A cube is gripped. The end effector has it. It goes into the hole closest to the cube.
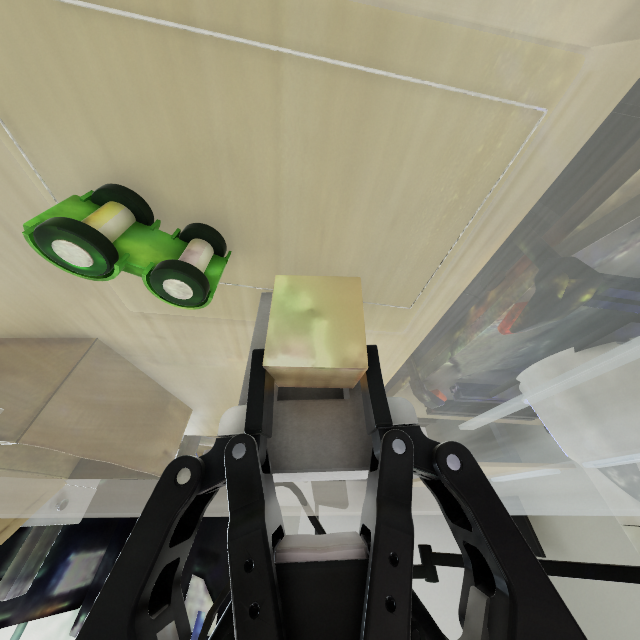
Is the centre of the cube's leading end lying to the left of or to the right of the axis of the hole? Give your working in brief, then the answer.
Leading end at [316, 348], hole at [309, 361]
Gap along the axis ≈ 6.0 mm
Pushed straight in, it lands at [316, 353]
Its miss has a component of 7.0 px right
Scale that way ≈ 1.45 px/mm
Offset = 7.0 / 1.45 = 4.8 mm
So: right
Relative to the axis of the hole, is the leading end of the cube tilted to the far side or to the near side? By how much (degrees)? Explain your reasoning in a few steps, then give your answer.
If it were straight, the cube would be seen about 33° from end-on
It's seen about 20° from end-on
Its back end leans 33 - 20 = 13° to the near side, so its leading end points to the far side
So: far side, 13°
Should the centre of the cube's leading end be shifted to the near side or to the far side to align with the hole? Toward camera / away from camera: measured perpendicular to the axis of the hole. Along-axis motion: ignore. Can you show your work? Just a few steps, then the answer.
Leading end at [316, 348], hole at [309, 361]
Gap along the axis ≈ 6.0 mm
Pushed straight in, it lands at [316, 353]
Its miss has a component of 7.7 px to the far side
Scale that way ≈ 1.25 px/mm
Offset = 7.7 / 1.25 = 6.2 mm
So: near side
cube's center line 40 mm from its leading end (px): [316, 322]
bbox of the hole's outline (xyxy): [269, 330, 350, 400]
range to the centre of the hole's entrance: 15.6 cm
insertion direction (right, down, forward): [-0.01, 0.65, 0.76]
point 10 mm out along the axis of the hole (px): [309, 353]
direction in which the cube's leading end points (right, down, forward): [-0.01, 0.46, 0.89]
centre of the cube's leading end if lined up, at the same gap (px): [309, 356]
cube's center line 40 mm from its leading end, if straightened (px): [316, 308]
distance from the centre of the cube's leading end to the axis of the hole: 7.8 mm
